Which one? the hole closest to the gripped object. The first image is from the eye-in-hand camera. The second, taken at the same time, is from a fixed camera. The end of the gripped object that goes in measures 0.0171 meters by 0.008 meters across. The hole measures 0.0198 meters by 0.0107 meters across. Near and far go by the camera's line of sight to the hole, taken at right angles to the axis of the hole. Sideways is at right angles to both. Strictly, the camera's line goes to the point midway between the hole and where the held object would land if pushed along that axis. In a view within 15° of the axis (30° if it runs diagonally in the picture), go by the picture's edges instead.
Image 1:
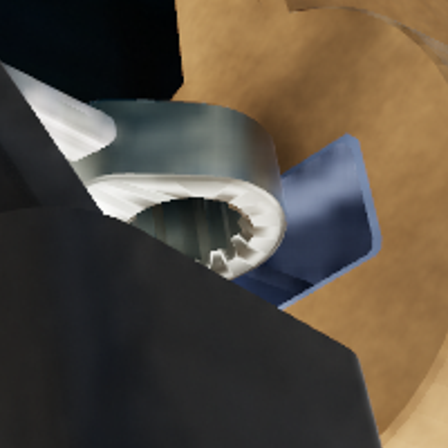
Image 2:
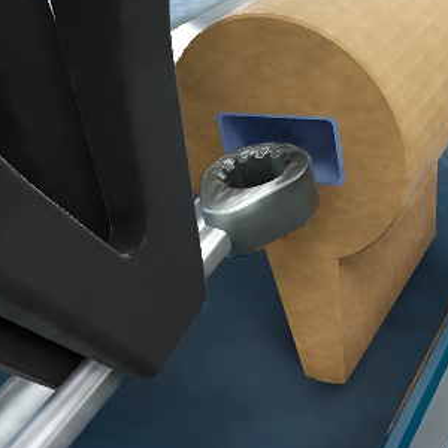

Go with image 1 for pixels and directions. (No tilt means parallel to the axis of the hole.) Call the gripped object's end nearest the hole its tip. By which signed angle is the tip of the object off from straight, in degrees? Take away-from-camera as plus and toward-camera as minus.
-3°
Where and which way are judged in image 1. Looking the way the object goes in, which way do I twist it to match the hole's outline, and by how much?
Clockwise, 2°
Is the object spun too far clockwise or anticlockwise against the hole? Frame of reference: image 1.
anticlockwise
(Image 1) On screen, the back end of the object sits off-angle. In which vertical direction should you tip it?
Down
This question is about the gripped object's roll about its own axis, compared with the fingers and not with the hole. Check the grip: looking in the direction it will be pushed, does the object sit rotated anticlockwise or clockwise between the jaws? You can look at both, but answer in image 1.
It sits rotated clockwise between the jaws.
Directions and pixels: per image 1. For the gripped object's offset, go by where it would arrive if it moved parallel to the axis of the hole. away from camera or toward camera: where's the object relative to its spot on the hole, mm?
away from camera, 2 mm
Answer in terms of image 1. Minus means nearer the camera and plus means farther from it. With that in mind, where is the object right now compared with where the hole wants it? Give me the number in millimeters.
+2 mm
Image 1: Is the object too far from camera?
Yes
